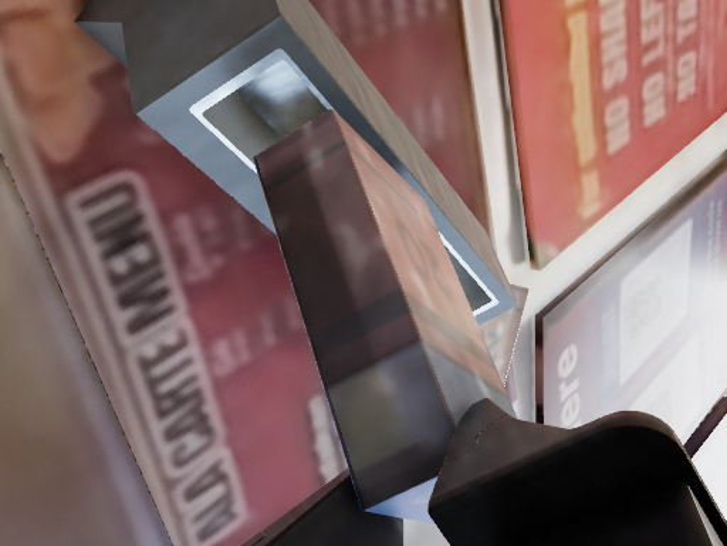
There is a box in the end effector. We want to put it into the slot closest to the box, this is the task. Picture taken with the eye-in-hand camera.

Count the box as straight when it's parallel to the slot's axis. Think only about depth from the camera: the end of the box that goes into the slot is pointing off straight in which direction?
Toward the camera

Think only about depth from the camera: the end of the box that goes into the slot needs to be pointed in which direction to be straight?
Away from the camera

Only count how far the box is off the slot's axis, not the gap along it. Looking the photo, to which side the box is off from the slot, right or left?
Right

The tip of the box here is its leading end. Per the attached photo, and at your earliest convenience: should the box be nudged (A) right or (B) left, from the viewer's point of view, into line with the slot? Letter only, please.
B

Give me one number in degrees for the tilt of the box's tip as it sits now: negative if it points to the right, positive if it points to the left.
+2°

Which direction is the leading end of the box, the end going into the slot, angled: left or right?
left

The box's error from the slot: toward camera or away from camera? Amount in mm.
Away from camera, 2.2 mm.
